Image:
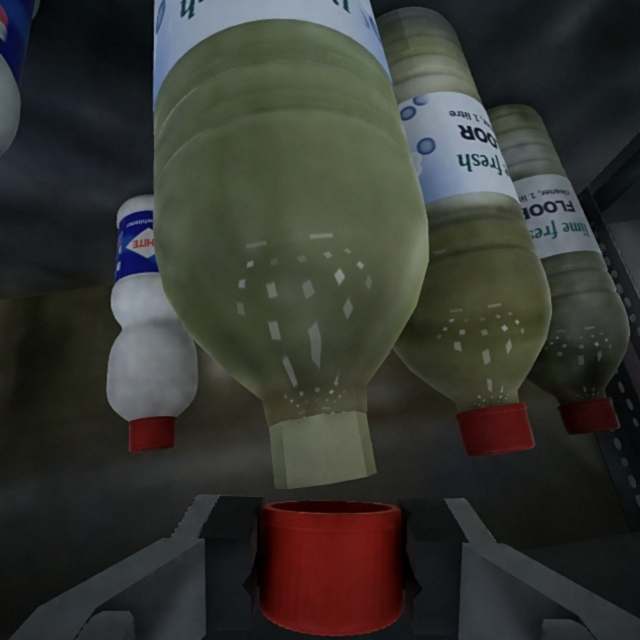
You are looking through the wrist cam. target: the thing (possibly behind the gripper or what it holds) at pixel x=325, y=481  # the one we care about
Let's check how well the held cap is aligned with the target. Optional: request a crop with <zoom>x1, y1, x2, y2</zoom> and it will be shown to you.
<zoom>220, 390, 470, 640</zoom>
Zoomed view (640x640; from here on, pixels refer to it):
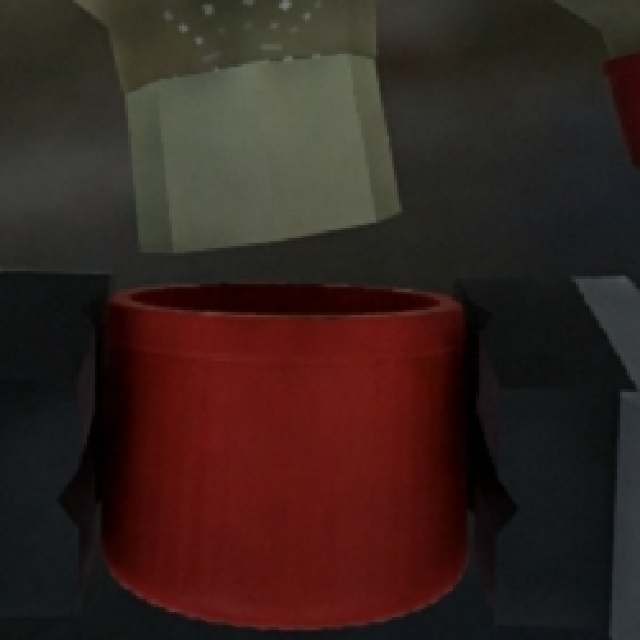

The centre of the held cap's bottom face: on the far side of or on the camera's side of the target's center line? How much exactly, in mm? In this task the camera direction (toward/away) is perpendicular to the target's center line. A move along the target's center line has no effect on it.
Unclear from this view: somewhere between 16.0 mm to the camera's side and 2.0 mm to the far side. I'd look again from closer, or from another side.

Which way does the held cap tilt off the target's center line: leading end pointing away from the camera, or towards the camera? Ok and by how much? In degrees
away, 1°

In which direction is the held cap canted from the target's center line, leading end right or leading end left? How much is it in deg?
right, 9°
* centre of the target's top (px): x=270, y=233
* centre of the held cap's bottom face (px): x=284, y=297
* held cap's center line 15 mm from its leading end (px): x=283, y=502
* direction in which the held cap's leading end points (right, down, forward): [0.01, -0.93, 0.36]
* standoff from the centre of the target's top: 4.8 mm
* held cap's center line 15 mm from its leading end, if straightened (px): x=311, y=499
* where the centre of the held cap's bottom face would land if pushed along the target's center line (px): x=276, y=238
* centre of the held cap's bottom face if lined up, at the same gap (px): x=277, y=286
